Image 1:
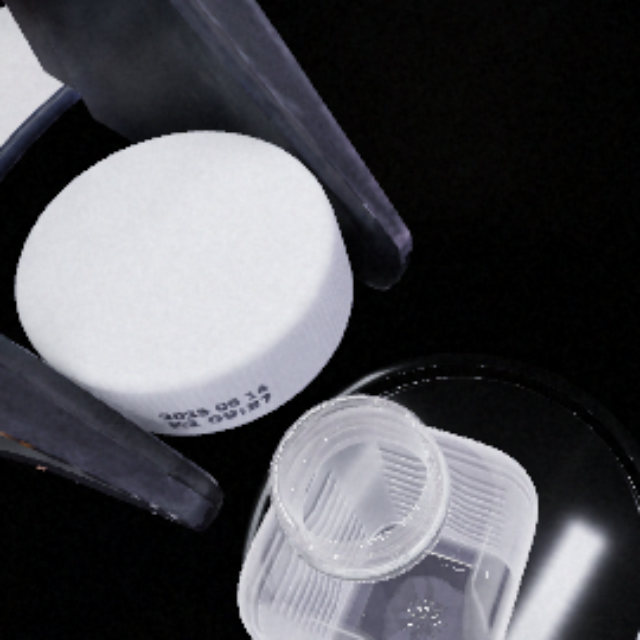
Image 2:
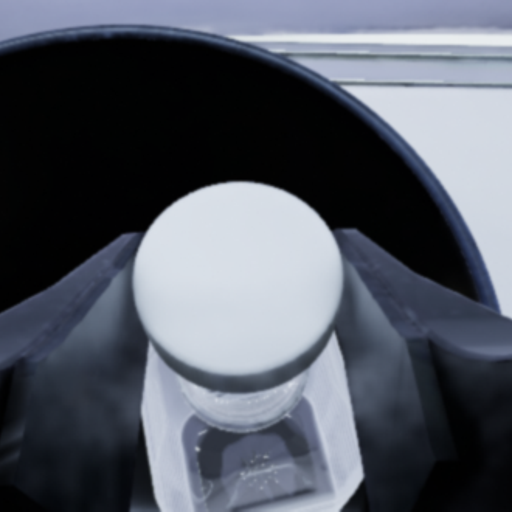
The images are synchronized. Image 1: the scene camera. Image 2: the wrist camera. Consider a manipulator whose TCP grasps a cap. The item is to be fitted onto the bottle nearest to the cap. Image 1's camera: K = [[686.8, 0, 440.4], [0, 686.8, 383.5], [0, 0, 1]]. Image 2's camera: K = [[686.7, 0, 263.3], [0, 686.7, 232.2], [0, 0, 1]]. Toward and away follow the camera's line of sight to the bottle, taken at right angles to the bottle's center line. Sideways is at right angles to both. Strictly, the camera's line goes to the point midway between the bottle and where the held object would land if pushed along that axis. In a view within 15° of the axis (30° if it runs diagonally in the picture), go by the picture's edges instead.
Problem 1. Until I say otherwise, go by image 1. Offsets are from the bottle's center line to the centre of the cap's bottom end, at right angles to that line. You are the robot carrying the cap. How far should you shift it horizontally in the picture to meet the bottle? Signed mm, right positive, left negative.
+7 mm
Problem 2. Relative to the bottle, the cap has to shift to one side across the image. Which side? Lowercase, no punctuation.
right
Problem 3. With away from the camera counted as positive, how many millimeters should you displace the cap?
-7 mm
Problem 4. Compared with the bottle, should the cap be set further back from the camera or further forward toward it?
Further forward
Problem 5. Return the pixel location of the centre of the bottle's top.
(352, 467)
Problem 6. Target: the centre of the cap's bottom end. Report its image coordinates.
(209, 301)
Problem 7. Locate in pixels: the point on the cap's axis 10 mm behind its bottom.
(181, 257)
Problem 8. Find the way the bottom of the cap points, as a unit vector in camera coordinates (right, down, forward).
[0.06, 0.44, 0.89]
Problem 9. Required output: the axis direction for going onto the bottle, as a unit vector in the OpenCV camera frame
[0.05, 0.45, 0.89]
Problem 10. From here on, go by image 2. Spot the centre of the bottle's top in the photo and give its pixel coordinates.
(239, 344)
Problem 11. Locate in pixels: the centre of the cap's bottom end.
(240, 295)
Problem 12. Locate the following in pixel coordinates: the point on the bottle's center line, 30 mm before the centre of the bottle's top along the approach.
(233, 305)
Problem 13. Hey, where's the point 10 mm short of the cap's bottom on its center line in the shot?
(238, 275)
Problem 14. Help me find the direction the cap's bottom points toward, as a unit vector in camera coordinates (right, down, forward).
[0.01, 0.46, 0.89]
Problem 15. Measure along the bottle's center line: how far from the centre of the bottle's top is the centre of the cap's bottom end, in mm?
60 mm
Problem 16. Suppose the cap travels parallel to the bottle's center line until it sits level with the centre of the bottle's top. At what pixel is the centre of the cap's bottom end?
(250, 378)
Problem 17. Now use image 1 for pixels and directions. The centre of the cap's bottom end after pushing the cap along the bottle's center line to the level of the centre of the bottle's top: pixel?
(307, 456)
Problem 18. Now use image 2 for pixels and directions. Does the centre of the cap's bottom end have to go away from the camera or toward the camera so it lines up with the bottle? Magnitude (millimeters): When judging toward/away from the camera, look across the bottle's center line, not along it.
away, 10 mm
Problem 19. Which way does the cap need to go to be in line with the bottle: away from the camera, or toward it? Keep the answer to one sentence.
It needs to go away from the camera.
